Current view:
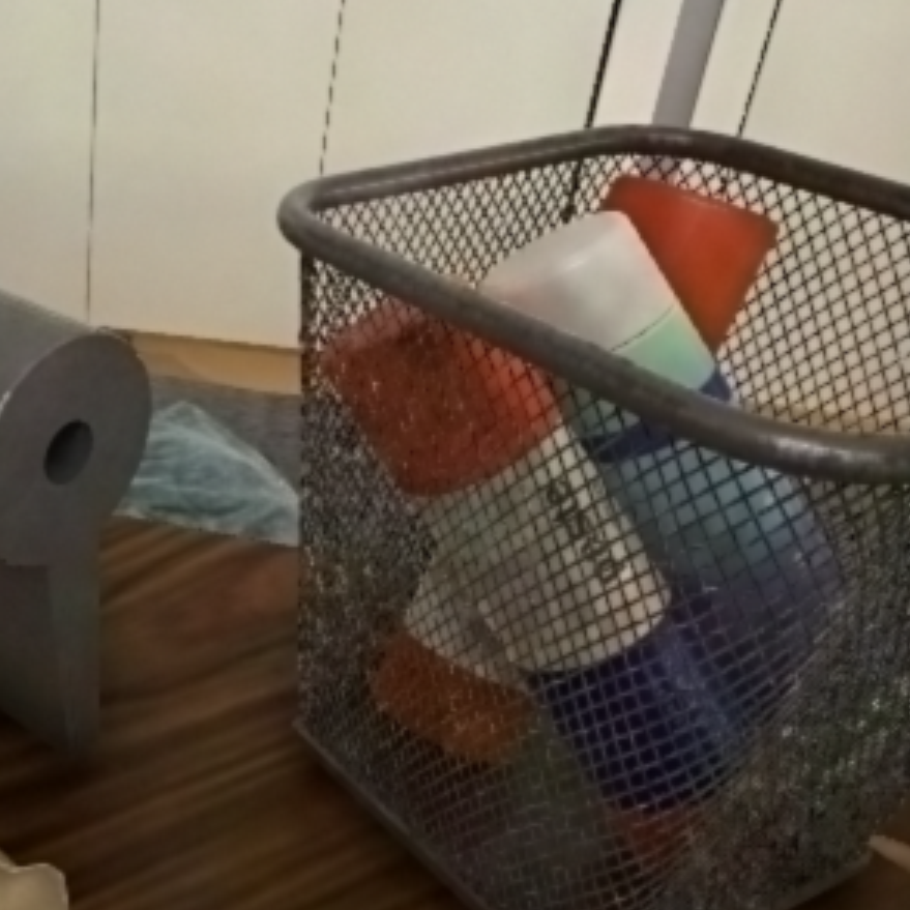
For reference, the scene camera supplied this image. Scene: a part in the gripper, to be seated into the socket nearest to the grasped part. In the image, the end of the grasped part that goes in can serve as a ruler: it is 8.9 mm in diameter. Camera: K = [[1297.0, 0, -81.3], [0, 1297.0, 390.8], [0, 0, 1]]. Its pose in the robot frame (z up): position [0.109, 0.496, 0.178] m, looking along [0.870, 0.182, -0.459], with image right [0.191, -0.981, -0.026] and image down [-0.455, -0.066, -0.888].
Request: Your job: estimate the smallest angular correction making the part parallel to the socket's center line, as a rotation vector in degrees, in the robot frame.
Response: [-5, 4, -11]
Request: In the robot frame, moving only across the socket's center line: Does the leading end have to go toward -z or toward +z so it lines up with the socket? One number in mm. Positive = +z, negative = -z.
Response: -0.6
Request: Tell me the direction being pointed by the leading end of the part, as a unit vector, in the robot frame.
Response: [0.47, 0.88, 0.12]
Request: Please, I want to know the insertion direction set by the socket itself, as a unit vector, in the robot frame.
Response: [0.63, 0.78, 0.00]
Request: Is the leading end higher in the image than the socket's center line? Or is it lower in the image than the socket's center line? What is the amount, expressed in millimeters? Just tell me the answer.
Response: 2.2 mm higher
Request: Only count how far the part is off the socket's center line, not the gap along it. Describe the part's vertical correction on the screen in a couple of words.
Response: Move it down
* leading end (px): [868, 838]
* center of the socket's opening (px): [68, 452]
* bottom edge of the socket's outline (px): [53, 483]
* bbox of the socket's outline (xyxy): [44, 420, 92, 484]
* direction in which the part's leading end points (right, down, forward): [-0.77, -0.38, 0.51]
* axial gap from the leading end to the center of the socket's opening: 114.4 mm
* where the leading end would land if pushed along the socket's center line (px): [80, 444]
